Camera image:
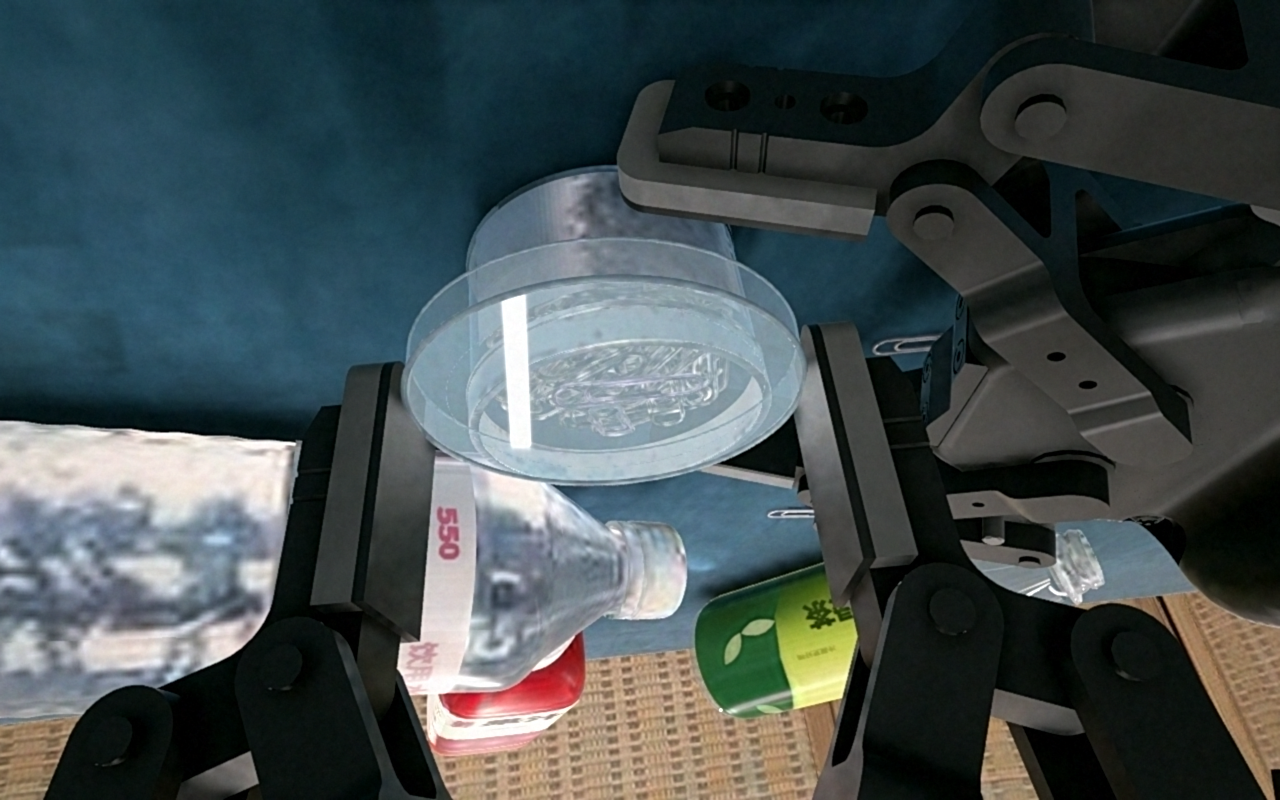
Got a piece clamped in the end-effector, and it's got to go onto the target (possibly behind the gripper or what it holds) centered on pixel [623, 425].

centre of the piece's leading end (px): [606, 367]
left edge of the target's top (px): [471, 445]
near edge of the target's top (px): [613, 341]
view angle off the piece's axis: 57.6°
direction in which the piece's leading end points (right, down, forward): [-0.07, -0.87, 0.50]
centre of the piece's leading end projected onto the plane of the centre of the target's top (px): [604, 357]
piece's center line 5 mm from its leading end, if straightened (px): [609, 394]
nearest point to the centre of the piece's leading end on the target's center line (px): [624, 435]
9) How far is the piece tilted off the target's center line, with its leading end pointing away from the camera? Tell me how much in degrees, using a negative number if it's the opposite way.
0.5
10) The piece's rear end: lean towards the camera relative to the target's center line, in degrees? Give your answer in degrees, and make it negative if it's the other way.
0.5
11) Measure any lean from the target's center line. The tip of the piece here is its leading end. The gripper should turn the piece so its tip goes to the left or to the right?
So the tip goes to the left.
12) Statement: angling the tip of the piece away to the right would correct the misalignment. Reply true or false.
false
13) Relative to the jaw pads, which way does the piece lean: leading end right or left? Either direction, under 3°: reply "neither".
neither
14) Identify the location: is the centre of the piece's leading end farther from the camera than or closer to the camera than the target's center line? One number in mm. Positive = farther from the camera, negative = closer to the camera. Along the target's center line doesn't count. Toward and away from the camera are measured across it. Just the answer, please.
-24.7
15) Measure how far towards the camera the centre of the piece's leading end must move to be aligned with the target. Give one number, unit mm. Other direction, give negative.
-24.7
